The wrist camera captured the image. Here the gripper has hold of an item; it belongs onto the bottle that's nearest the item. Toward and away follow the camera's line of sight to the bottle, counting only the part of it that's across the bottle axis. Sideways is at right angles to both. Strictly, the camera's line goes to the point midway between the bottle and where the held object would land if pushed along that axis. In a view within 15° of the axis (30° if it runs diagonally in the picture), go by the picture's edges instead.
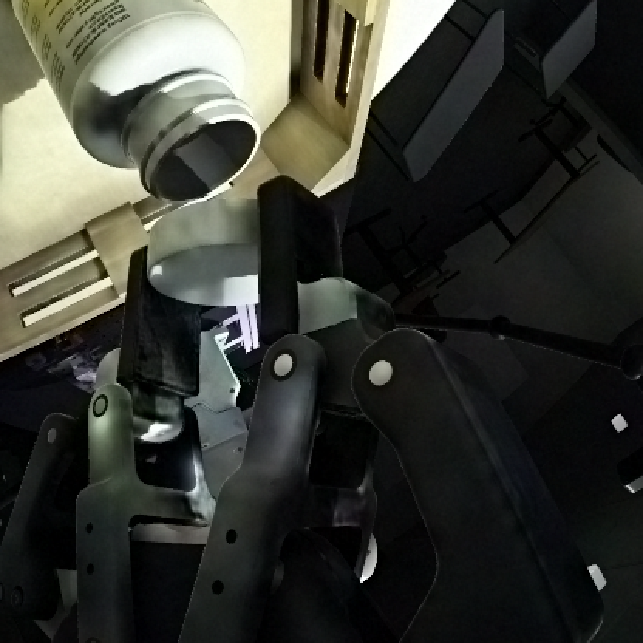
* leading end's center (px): [229, 238]
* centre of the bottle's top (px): [207, 162]
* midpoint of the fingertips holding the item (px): [226, 226]
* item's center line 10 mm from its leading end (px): [230, 275]
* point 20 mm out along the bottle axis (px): [244, 217]
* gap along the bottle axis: 24 mm
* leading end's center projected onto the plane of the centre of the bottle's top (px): [185, 170]
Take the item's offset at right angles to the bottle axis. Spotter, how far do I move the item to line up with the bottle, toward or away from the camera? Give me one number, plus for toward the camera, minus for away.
-3 mm
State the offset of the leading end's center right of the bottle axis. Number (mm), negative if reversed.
-6
